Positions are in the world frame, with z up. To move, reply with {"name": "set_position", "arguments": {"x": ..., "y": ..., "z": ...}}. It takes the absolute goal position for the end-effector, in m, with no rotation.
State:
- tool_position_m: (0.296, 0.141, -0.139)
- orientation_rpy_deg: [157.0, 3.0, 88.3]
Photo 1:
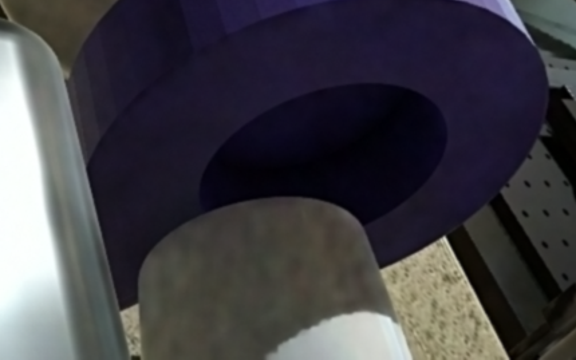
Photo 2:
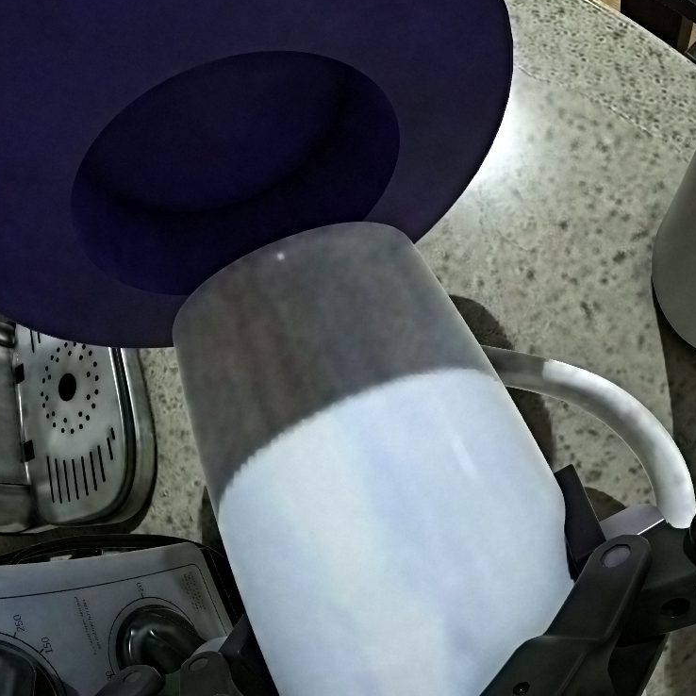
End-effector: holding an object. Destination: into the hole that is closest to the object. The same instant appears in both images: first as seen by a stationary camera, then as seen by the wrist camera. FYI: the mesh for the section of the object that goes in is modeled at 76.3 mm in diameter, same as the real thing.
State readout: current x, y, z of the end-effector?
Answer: (0.296, 0.141, -0.139)
